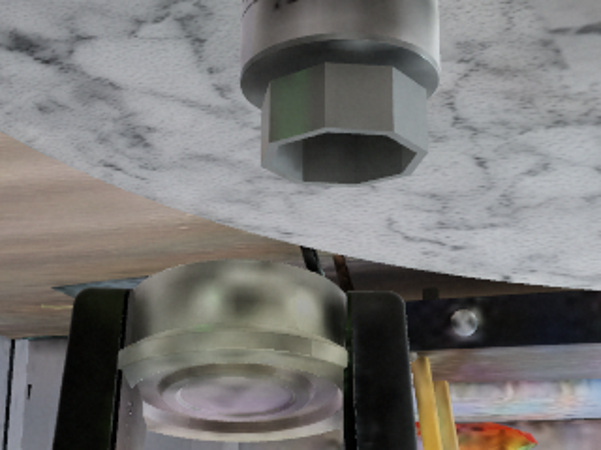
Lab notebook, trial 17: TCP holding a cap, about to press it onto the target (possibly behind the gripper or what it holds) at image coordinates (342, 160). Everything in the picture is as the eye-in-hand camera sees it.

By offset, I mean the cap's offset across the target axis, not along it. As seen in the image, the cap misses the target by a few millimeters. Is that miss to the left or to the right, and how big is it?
To the left, 14.0 mm
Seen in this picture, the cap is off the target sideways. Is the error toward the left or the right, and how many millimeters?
Toward the left, 14.0 mm
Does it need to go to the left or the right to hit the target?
right
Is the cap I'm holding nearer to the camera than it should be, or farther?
It's nearer than it should be.
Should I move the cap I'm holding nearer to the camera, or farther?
I should move it farther.
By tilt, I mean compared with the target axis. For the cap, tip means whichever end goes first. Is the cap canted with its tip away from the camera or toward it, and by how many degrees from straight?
Tip away from the camera, 10°
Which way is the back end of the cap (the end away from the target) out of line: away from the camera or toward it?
Toward it
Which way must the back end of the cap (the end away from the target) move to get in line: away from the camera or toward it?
Away from the camera
